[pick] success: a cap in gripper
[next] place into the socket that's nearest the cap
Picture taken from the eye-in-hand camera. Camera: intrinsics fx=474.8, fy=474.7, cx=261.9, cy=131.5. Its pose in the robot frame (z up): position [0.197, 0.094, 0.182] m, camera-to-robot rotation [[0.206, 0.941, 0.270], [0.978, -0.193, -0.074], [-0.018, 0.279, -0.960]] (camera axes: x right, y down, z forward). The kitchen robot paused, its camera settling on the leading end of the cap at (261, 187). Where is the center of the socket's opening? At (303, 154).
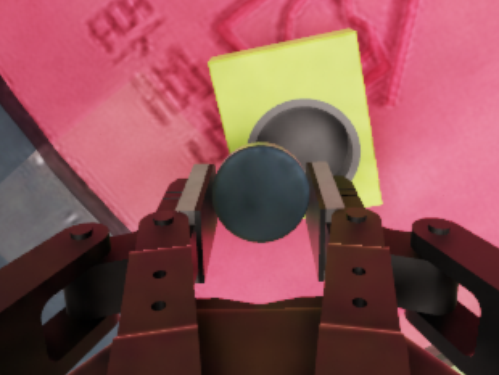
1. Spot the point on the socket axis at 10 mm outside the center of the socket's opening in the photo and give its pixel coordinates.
(305, 163)
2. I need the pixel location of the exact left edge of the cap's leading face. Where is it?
(215, 190)
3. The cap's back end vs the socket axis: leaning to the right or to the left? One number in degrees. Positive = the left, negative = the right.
-1.9
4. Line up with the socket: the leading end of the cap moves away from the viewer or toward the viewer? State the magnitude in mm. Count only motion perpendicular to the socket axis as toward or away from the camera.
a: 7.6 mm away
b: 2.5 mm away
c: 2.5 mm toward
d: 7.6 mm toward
d
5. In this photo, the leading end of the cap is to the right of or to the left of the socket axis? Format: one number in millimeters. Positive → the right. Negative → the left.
-15.7
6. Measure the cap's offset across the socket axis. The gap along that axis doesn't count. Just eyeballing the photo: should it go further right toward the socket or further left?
It should go further right.
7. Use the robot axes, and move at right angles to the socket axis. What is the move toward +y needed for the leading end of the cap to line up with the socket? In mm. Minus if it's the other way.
16.6
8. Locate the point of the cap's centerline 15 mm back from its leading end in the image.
(260, 193)
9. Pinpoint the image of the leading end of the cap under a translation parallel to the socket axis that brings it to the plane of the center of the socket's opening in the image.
(261, 176)
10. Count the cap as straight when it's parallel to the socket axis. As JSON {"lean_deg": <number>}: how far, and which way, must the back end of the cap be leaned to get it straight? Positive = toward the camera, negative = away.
{"lean_deg": -15.5}
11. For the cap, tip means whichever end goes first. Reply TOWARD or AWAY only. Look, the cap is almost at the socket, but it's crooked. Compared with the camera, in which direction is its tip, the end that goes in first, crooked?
AWAY
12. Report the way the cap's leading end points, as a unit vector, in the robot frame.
[0.26, -0.07, -0.96]
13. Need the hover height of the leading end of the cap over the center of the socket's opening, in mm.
10.3 mm
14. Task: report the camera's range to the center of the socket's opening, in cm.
17.3 cm
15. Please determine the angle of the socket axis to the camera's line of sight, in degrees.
19.3 degrees
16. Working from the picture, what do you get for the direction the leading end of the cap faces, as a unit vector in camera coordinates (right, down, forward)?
[0.00, -0.01, 1.00]
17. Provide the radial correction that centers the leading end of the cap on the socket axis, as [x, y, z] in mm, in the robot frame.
[-5.4, 16.6, 0.0]
